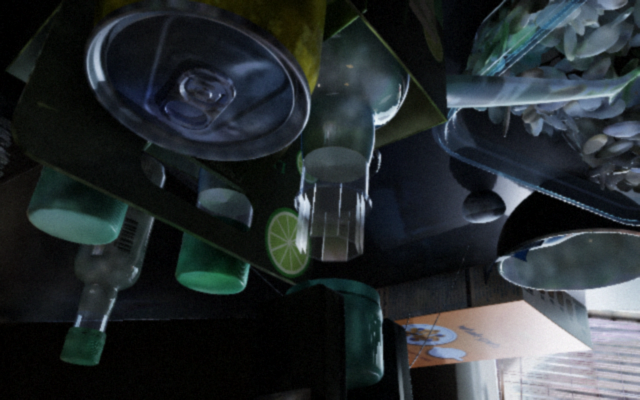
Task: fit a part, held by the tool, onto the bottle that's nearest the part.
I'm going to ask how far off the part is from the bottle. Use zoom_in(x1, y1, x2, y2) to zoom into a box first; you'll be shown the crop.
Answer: zoom_in(260, 160, 420, 320)
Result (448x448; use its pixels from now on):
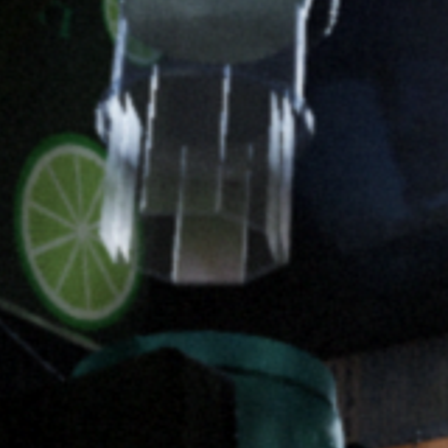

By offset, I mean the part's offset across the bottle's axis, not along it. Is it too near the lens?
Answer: Yes

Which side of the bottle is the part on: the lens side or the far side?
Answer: the lens side

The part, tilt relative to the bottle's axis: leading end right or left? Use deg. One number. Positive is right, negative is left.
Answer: -3

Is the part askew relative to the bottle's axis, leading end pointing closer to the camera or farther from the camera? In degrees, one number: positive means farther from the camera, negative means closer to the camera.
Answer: +3

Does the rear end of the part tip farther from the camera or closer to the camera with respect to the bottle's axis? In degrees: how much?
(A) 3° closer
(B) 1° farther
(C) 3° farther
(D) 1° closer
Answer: A

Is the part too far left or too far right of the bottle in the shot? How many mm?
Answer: Right, 1.8 mm

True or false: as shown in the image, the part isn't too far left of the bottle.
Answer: True

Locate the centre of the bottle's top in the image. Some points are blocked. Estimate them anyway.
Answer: [194, 248]

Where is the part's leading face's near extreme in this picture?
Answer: [206, 330]

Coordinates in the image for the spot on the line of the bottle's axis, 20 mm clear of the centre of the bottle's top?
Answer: [180, 430]

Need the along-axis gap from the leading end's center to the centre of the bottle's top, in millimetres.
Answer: 18.5 mm

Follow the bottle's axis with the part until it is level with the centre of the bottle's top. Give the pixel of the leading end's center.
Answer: [214, 209]

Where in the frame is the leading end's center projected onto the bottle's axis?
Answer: [182, 415]

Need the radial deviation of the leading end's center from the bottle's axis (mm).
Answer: 10.1 mm
